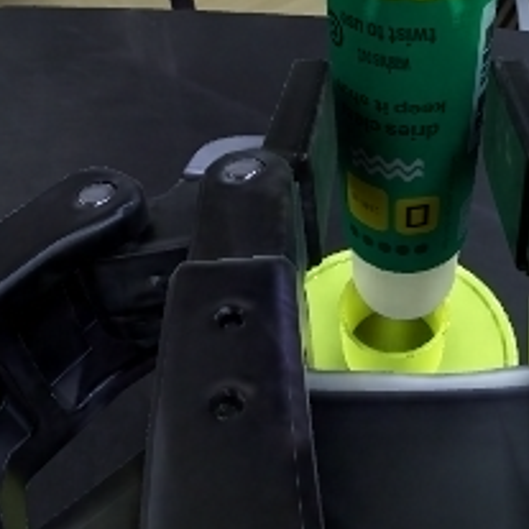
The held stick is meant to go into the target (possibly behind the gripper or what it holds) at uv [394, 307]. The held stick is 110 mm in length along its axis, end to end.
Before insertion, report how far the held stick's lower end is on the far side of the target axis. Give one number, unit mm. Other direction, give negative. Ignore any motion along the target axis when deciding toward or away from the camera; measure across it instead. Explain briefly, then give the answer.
Bottom at [403, 281], target at [394, 307]
Gap along the axis ≈ 6.0 mm
Pushed straight in, it lands at [403, 292]
Its miss has a component of 15.5 px to the far side
Scale that way ≈ 3.16 px/mm
Offset = 15.5 / 3.16 = 4.9 mm
Answer: 4.9

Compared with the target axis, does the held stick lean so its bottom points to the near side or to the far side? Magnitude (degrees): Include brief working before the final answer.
If it were straight, the held stick would be seen about 30° from end-on
It's seen about 35° from end-on
Its back end leans 35 - 30 = 5° to the far side, so its bottom points to the near side
Answer: Near side, 5°

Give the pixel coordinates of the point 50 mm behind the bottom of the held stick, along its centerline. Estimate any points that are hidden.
[407, 146]

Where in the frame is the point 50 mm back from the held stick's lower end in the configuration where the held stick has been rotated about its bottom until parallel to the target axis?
[408, 159]

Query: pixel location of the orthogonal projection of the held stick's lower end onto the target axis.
[394, 297]

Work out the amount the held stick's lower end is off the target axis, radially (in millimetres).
5.4 mm
